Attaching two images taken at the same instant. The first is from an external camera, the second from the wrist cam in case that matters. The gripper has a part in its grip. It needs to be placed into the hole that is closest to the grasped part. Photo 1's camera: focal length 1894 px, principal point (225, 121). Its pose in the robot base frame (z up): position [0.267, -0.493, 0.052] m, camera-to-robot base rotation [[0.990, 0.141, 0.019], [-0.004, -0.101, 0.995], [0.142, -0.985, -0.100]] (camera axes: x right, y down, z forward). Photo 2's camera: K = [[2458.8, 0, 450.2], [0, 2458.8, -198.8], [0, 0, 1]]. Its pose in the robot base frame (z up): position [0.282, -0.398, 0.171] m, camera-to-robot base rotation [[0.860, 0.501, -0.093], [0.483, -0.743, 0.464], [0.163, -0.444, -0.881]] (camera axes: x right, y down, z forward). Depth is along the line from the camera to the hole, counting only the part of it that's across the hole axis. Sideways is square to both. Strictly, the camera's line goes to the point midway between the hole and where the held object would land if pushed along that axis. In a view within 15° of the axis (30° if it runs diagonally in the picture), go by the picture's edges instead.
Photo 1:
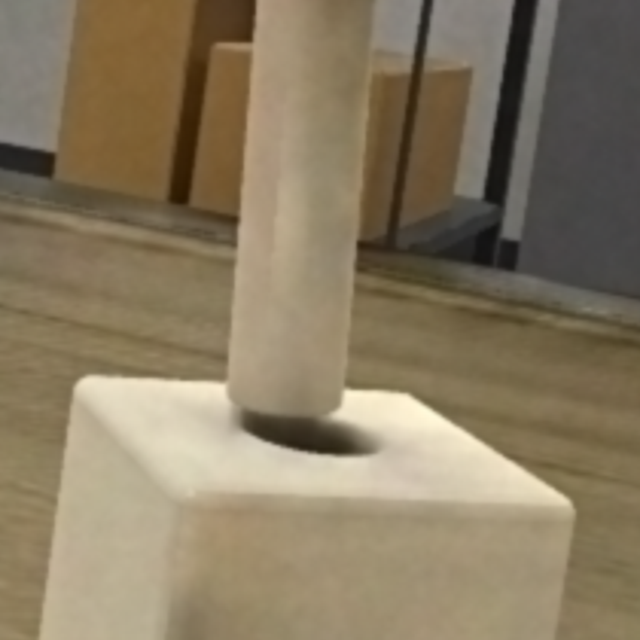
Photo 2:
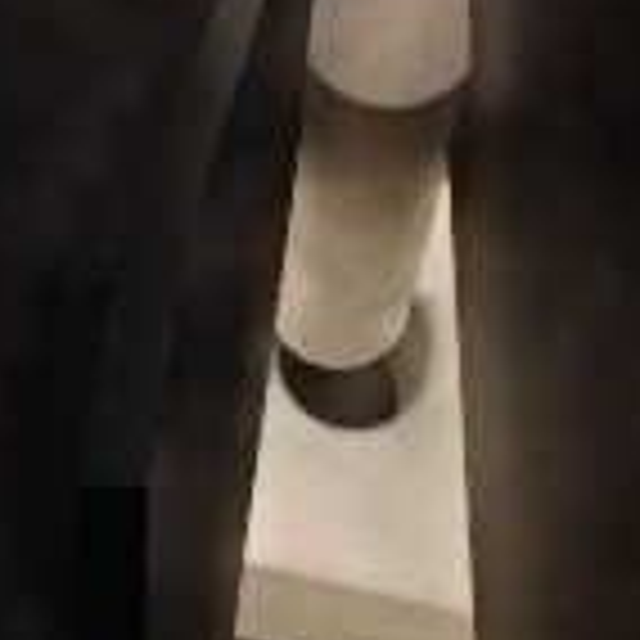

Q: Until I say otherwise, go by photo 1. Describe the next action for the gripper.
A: Swing the part's rear end 3.7° to the right and 2.1° away from the viewer, pivoting on its leading end. Shift the part 2.5 mm to the right and 1.5 mm toward the viewer. Then push it straight in.
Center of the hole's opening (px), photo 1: (313, 431)
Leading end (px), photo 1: (284, 401)
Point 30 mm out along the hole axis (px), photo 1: (372, 37)
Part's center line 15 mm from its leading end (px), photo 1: (299, 208)
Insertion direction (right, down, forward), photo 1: [-0.14, 0.98, 0.10]
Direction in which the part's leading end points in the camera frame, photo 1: [-0.08, 0.99, 0.13]
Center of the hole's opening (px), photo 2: (355, 348)
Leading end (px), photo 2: (339, 301)
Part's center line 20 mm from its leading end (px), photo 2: (356, 204)
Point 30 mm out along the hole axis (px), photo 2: (428, 208)
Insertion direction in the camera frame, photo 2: [-0.16, 0.44, 0.88]
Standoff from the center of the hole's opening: 1.5 mm
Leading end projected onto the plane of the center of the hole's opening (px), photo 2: (336, 307)
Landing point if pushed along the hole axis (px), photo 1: (281, 421)
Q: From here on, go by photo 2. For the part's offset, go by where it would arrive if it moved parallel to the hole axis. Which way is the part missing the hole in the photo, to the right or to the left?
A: It's missing it to the left.
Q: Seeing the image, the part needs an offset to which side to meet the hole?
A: The right
